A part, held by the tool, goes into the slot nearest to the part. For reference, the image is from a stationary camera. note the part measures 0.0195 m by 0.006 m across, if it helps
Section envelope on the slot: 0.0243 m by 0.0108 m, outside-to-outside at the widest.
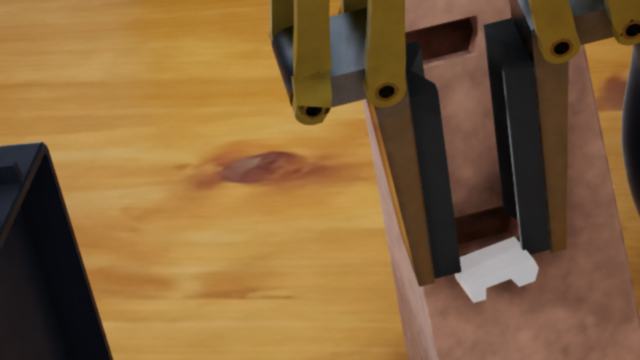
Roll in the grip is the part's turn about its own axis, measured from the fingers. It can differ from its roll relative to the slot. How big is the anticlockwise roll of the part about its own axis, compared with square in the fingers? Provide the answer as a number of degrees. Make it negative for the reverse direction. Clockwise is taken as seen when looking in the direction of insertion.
6.1
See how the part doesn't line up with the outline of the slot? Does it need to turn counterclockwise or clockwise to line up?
clockwise
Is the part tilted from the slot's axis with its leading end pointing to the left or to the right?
Left
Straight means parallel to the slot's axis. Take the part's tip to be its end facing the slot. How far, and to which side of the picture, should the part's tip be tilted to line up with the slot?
1.6° to the right
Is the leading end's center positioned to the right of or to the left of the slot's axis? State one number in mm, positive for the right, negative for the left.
0
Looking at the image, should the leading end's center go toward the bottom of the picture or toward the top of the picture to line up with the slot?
Up
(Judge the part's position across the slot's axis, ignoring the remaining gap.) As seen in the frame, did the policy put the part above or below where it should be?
Below
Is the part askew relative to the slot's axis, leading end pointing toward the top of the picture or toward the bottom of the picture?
Up
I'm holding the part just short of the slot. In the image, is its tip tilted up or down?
Up
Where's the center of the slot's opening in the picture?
(480, 230)
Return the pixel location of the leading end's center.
(486, 258)
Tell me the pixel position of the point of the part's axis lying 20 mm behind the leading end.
(502, 278)
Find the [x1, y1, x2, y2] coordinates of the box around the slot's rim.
[436, 202, 521, 257]
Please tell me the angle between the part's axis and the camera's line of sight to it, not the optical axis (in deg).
20.9 degrees
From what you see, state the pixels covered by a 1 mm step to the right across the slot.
3.5
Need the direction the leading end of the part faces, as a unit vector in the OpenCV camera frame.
[-0.16, -0.25, 0.96]
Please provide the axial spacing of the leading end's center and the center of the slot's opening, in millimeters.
10 mm
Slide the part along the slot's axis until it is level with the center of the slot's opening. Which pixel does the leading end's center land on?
(478, 250)
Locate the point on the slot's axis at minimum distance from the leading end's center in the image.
(487, 237)
